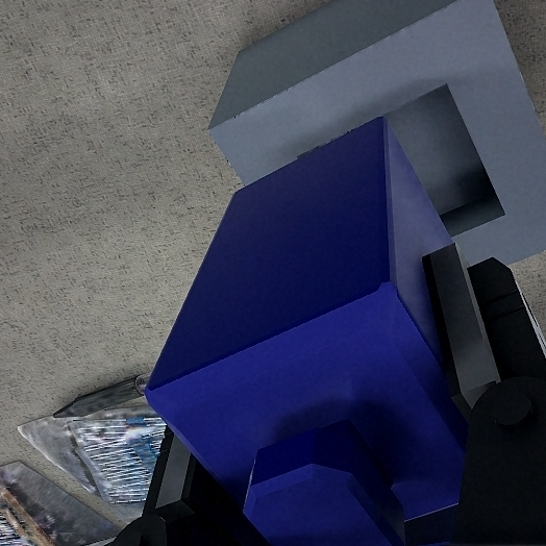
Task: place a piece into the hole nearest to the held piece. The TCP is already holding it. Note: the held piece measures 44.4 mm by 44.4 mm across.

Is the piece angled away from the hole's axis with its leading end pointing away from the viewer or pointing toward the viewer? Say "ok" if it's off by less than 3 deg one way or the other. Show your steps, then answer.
Leading end at (347, 224)
50 mm back along its center line: (339, 338)
If it were straight, that would be at (349, 356)
The difference has a component of 18.2 px toward the viewer
At about 3.78 px/mm, that's 18.2 / 3.78 = 4.8 mm
Its back end leans asin(4.8 / 50) = 6° that way, so its leading end points away from the viewer
Final answer: away

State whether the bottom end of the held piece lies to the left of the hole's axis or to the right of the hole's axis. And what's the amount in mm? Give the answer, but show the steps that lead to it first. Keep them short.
Leading end at (347, 224), hole at (403, 186)
Gap along the axis ≈ 34.2 mm
Pushed straight in, it lands at (346, 165)
Its miss has a component of 55.0 px to the left
Scale that way ≈ 3.25 px/mm
Offset = 55.0 / 3.25 = 16.9 mm
Final answer: left, 16.9 mm

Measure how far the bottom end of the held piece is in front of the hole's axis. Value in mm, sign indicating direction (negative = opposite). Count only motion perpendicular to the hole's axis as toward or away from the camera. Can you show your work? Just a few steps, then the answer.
Leading end at (347, 224), hole at (403, 186)
Gap along the axis ≈ 34.2 mm
Pushed straight in, it lands at (346, 165)
Its miss has a component of 26.7 px toward the viewer
Scale that way ≈ 2.88 px/mm
Offset = 26.7 / 2.88 = 9.3 mm
Final answer: 9.3

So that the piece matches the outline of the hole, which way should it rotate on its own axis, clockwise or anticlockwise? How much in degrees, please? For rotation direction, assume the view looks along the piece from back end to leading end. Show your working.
Across its leading end, its midline runs from (276, 258) to (424, 187)
Matched to the hole, that would run from (275, 256) to (425, 189)
So it's rolled about 2° anticlockwise
Final answer: clockwise, 2 deg

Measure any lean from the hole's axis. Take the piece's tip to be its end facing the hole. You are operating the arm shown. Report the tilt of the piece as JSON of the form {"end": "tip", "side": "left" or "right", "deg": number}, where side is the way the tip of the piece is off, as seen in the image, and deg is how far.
{"end": "tip", "side": "right", "deg": 2}
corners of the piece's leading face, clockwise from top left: (231, 192), (383, 112), (460, 255), (317, 318)
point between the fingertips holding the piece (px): (343, 348)
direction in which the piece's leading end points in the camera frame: [0.06, -0.48, 0.88]
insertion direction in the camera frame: [0.01, -0.56, 0.83]
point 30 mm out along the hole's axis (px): (412, 238)
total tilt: 6 deg
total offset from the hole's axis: 19.3 mm
